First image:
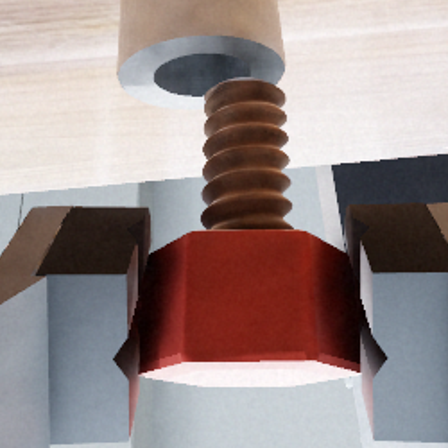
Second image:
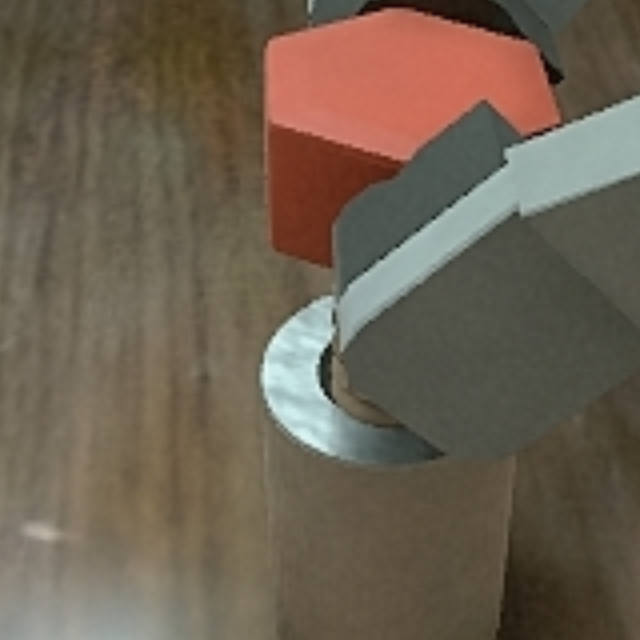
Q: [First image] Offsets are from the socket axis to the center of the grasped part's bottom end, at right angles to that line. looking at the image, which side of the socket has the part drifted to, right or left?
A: right

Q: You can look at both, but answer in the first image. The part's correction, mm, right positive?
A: -6.3 mm

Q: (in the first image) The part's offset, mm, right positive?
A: 6.3 mm

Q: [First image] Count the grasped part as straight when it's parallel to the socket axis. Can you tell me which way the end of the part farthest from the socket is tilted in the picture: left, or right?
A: Left

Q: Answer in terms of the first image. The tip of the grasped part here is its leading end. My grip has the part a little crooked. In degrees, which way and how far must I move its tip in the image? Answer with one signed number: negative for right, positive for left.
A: 4°

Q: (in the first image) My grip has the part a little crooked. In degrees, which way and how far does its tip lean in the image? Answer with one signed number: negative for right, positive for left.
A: -4°

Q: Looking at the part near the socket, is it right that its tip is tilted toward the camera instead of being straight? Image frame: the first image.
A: No

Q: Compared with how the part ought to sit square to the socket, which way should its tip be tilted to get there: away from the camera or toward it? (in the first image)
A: Toward it
